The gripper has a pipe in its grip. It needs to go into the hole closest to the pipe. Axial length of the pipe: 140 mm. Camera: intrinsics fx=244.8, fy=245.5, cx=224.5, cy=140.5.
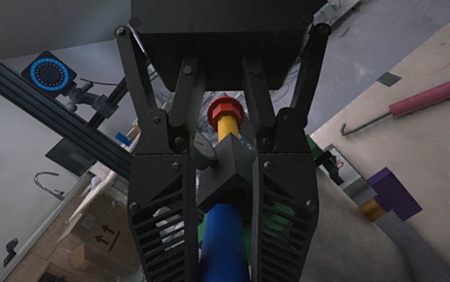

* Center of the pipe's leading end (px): [224, 218]
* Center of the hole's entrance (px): [235, 205]
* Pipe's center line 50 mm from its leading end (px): [223, 270]
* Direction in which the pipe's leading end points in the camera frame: [0.00, -0.16, 0.99]
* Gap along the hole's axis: 7.1 mm
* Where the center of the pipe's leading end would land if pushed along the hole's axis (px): [223, 211]
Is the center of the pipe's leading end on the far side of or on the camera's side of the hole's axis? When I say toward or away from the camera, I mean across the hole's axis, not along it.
Far side
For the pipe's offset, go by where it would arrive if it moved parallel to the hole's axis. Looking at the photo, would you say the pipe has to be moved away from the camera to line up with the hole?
No
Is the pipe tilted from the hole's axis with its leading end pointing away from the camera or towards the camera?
Away
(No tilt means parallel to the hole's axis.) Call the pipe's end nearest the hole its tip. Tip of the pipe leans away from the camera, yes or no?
Yes
